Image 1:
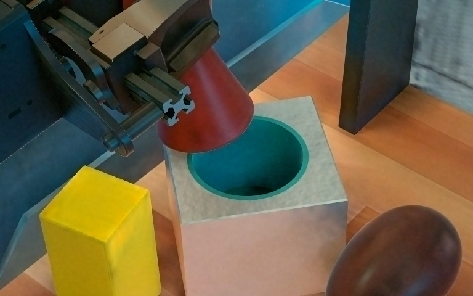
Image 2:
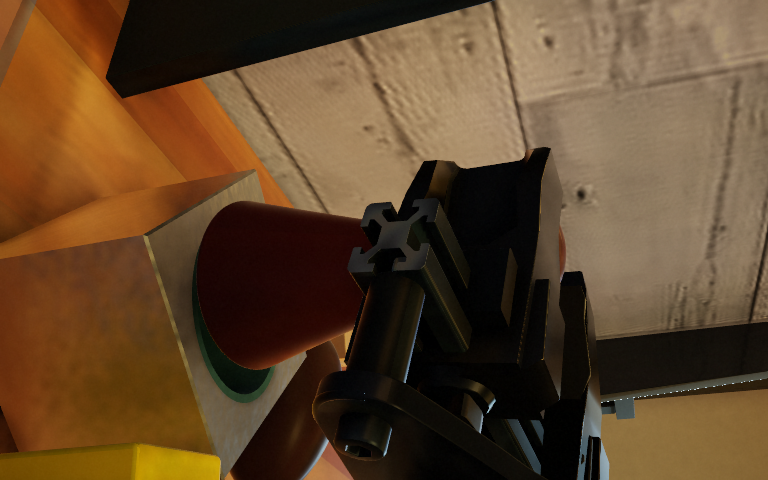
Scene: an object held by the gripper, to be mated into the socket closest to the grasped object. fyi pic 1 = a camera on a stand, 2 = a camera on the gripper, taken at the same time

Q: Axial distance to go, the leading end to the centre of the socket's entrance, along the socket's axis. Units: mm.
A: 12.2 mm

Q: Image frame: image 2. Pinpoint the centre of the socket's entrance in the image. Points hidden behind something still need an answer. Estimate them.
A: [240, 309]

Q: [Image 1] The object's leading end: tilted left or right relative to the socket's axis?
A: Right

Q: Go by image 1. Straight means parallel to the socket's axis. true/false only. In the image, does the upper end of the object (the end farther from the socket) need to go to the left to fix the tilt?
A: false

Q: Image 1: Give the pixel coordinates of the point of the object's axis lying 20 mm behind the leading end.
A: [192, 79]

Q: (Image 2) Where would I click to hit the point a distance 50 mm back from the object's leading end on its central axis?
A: [452, 258]

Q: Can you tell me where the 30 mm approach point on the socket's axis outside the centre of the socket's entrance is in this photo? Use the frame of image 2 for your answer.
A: [350, 294]

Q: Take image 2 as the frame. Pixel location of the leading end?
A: [251, 284]

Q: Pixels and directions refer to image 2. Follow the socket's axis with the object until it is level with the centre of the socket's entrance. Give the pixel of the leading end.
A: [204, 291]

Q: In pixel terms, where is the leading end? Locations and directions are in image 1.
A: [205, 119]

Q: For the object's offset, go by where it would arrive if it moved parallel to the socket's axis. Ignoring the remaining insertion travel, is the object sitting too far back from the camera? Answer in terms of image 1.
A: Yes.

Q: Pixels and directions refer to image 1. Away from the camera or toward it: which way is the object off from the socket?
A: away

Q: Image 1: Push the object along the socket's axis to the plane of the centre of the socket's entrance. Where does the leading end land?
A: [206, 142]

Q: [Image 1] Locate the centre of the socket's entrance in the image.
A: [247, 156]

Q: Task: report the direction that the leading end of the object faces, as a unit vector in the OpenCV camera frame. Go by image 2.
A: [-0.89, 0.13, 0.45]

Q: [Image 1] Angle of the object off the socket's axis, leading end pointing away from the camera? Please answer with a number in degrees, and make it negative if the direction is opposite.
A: -1

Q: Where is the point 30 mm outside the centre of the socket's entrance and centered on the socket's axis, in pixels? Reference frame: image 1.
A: [246, 97]

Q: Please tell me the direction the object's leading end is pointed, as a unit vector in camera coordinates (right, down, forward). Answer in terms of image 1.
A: [0.22, 0.72, 0.66]

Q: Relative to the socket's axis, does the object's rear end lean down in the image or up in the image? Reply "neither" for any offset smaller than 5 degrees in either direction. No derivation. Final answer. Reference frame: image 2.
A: neither

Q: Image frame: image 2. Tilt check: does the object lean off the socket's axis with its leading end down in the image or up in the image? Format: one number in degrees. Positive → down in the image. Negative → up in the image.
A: -1

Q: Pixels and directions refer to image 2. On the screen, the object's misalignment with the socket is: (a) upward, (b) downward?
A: (a) upward

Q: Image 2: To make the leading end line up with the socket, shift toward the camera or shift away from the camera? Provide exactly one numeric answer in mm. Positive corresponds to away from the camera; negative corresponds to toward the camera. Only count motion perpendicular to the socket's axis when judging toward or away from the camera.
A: 17.1

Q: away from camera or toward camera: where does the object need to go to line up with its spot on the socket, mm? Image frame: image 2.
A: away from camera, 17.1 mm
